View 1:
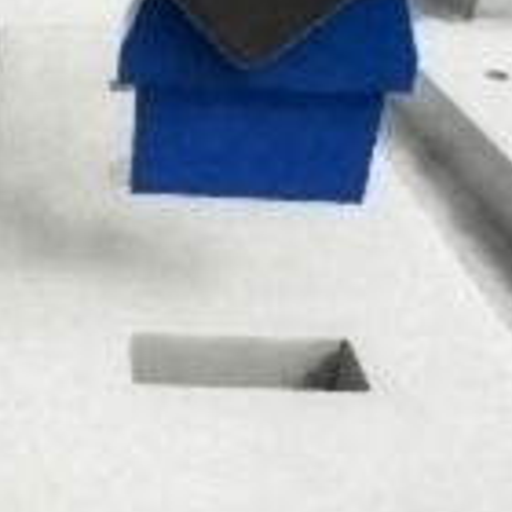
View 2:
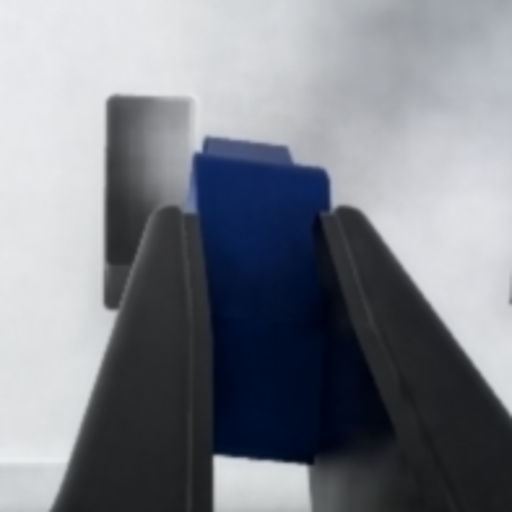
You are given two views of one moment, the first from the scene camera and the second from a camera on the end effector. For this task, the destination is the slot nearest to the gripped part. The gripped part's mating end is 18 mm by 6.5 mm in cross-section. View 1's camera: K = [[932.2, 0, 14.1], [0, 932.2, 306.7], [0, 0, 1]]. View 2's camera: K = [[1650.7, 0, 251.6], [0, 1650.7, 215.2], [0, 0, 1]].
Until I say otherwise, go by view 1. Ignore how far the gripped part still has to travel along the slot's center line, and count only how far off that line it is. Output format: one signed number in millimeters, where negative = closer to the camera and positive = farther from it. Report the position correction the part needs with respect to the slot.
-5.2
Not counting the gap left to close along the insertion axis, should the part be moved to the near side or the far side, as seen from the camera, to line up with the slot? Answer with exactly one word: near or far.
near
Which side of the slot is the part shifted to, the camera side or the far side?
The far side, 5.2 mm.
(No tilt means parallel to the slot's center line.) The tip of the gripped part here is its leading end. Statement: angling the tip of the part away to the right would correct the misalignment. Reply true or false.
false
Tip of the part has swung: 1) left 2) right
2
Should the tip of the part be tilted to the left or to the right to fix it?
The tip should be tilted to the left.
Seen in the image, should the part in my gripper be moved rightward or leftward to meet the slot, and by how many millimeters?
Rightward, 2.8 mm
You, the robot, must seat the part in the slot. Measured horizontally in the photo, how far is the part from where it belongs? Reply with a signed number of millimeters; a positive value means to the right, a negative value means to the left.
-2.8 mm
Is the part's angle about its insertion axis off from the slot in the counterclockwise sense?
No.
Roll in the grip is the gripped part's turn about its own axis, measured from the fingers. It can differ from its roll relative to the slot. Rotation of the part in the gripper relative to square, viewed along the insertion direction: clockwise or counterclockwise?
Clockwise
